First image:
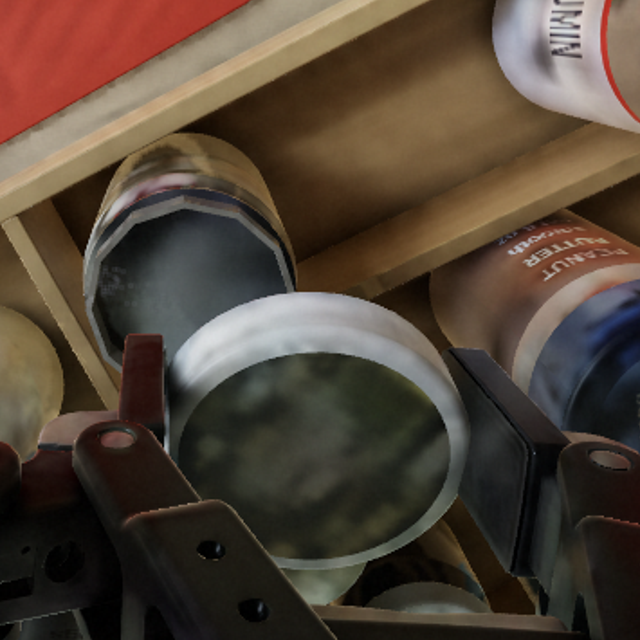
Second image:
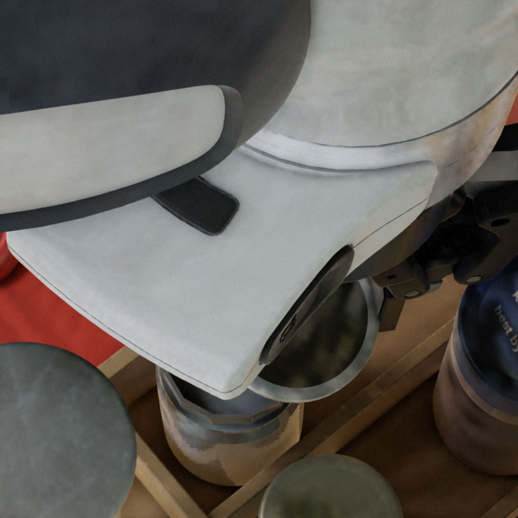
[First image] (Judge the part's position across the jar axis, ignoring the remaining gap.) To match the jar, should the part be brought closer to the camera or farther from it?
Closer

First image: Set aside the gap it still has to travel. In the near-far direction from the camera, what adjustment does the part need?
Move it nearer the camera.

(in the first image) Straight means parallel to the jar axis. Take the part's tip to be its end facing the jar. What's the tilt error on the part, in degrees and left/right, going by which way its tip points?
3° right

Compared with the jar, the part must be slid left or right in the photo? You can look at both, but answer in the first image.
Left

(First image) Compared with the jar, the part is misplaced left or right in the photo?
Right

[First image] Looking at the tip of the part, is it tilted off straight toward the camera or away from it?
Toward

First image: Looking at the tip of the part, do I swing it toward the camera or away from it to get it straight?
Away

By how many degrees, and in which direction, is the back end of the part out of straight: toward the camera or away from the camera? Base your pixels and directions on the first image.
14°, away from the camera
